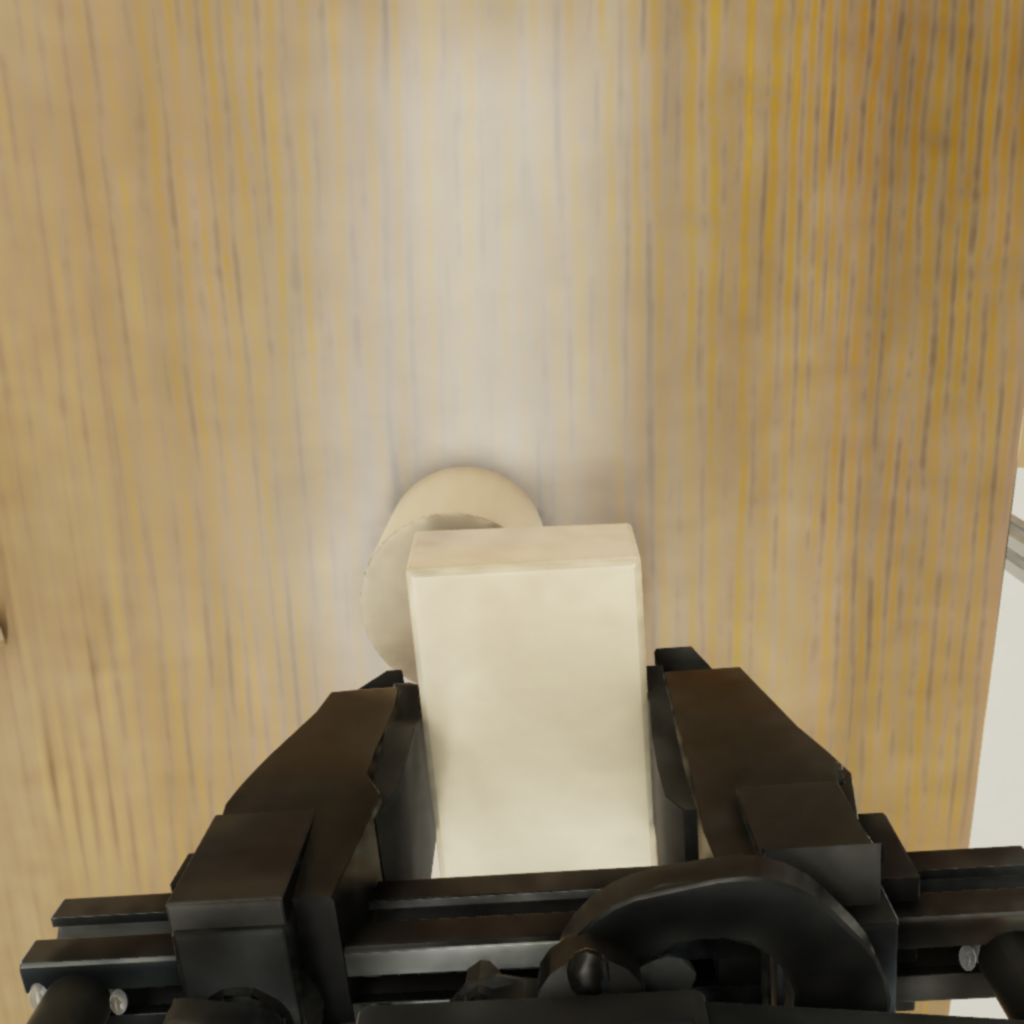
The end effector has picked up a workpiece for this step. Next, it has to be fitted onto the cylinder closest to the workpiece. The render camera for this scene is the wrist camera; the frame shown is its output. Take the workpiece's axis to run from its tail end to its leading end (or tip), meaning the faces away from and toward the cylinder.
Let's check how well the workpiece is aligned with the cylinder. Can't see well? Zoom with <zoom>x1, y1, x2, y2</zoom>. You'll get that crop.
<zoom>270, 380, 830, 940</zoom>
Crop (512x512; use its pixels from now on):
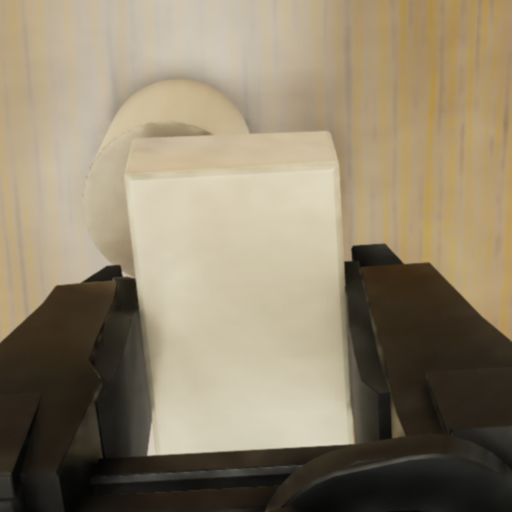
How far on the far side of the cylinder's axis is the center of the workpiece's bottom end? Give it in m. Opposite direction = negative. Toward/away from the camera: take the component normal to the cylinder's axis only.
0.012
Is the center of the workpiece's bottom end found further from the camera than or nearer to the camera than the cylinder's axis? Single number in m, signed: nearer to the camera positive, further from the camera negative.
-0.012
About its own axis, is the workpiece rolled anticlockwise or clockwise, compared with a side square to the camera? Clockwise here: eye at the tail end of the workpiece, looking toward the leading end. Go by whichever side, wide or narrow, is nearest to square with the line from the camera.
anticlockwise
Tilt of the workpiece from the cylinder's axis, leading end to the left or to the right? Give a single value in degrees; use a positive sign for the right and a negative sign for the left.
1
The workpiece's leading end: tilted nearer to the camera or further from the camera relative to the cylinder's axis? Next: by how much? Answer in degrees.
nearer, 2°
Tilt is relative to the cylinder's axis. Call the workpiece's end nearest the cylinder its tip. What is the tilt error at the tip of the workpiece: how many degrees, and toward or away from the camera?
2° toward the camera
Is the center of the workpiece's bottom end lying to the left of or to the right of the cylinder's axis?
right
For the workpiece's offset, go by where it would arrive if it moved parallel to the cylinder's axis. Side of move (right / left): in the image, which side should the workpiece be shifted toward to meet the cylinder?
Left
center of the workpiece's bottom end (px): (246, 308)
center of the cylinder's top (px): (167, 205)
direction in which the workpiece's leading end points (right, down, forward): [0.03, -0.32, 0.95]
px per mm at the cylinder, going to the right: 5.9
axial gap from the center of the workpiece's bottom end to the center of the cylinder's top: 0.011 m
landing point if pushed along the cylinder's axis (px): (245, 278)
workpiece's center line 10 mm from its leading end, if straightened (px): (246, 340)
